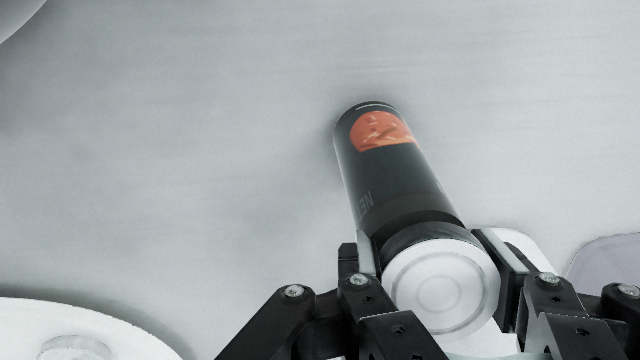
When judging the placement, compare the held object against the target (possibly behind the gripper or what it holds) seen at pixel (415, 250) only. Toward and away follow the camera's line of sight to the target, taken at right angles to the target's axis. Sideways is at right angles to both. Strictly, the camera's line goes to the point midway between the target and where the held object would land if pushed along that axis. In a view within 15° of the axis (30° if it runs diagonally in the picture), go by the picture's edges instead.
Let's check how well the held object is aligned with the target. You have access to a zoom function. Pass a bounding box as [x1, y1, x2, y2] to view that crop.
[300, 140, 500, 340]
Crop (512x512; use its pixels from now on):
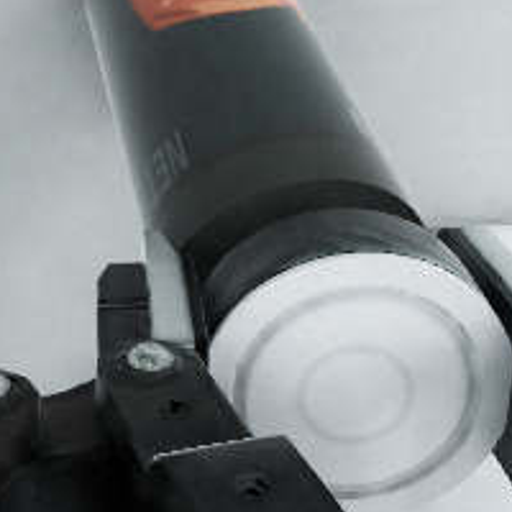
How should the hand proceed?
Swing the held object's rear end 18.1° away from the camera, pivoting on its leading end. Move the held object 1.7 mm left and 0.6 mm away from the camera. Then slide it straight on.
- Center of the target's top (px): (296, 283)
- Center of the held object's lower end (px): (332, 340)
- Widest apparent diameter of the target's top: 274 px
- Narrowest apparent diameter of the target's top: 181 px
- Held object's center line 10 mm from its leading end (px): (350, 382)
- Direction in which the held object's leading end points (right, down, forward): [0.02, -0.34, 0.94]
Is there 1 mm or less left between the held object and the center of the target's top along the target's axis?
No
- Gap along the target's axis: 12.1 mm
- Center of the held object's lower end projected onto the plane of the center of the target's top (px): (306, 276)
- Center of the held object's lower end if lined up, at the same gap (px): (321, 346)
